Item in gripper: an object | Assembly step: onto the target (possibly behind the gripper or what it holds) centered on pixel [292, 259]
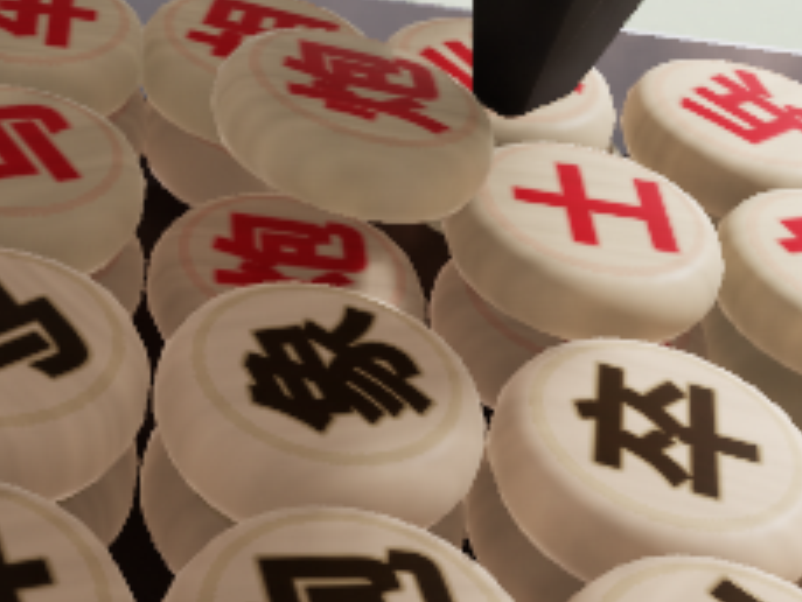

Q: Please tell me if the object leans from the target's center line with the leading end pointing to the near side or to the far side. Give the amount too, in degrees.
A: Near side, 4°
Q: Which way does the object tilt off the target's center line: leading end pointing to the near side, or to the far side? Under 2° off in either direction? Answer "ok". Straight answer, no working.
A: Near side
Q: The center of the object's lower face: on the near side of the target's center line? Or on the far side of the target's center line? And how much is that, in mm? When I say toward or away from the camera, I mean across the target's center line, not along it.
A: Far side, 3.0 mm
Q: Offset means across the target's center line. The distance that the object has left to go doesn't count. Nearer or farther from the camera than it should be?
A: farther
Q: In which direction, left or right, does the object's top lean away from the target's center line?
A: Right
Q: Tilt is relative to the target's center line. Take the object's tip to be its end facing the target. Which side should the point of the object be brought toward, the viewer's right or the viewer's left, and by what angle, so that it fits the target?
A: The viewer's right, 4°
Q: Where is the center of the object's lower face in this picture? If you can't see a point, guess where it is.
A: (341, 158)
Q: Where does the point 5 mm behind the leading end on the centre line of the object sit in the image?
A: (355, 112)
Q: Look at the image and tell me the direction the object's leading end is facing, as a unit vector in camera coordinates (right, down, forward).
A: [-0.23, 0.91, 0.34]
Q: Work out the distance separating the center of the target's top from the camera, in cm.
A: 17.6 cm
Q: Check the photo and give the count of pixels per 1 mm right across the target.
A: 10.6
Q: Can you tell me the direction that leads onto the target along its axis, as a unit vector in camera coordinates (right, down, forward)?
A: [-0.15, 0.91, 0.39]
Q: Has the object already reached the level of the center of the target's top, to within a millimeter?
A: No
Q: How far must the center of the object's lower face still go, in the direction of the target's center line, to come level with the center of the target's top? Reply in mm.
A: 10.2 mm
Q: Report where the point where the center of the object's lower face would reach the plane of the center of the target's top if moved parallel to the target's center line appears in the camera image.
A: (322, 248)
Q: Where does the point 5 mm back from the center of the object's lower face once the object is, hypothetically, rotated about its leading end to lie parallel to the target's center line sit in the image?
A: (351, 112)
